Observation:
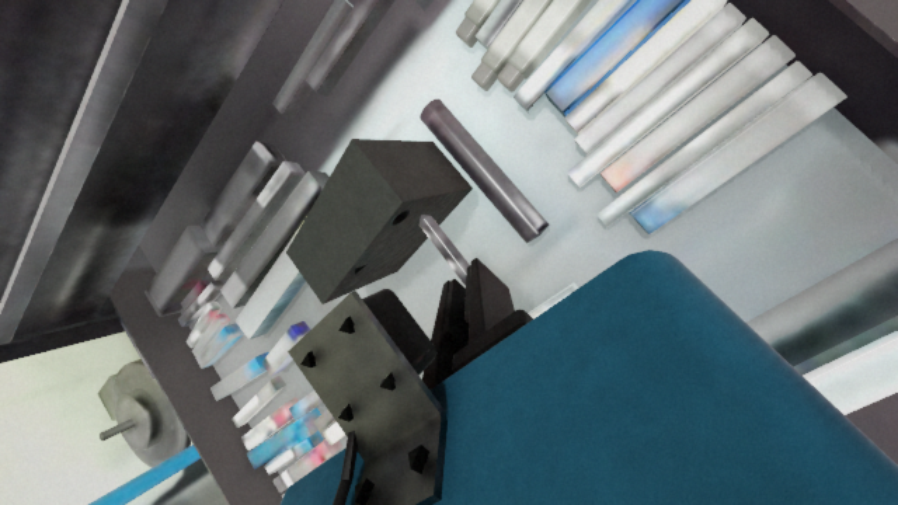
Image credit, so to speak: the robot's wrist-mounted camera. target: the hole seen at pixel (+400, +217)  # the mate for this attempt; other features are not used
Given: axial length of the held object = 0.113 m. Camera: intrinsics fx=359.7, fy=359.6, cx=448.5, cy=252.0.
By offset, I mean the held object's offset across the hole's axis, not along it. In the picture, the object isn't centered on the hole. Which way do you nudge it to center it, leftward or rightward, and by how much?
Leftward, 10 mm
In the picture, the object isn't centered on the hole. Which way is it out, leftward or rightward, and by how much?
Rightward, 10 mm
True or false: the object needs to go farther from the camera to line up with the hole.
True
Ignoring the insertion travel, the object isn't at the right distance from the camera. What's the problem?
It's too close to the camera.
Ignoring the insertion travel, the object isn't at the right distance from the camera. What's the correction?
Move it farther from the camera.
